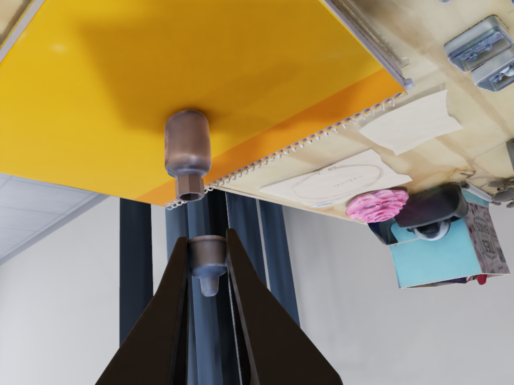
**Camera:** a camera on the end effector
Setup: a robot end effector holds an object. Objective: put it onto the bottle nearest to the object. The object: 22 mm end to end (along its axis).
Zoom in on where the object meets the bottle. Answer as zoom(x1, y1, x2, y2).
zoom(120, 150, 290, 320)
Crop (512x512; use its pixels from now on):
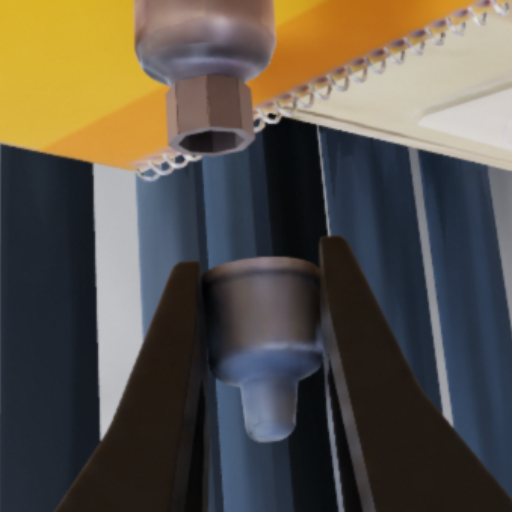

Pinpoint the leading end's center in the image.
(259, 278)

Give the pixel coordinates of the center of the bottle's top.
(211, 142)

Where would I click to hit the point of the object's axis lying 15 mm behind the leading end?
(267, 384)

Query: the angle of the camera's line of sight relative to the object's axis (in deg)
69

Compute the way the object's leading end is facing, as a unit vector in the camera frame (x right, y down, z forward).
[-0.13, -0.88, 0.46]

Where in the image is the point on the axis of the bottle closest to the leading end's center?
(221, 292)

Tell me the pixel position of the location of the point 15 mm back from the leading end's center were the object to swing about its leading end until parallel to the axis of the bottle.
(268, 387)

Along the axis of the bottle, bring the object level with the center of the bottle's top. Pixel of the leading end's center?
(247, 123)

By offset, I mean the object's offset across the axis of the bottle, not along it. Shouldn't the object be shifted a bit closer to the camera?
No

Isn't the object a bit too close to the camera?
Yes

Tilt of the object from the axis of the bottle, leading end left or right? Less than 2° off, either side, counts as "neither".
neither

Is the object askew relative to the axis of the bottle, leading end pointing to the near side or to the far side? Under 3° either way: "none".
far side

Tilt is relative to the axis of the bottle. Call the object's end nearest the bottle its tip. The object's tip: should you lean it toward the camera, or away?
toward
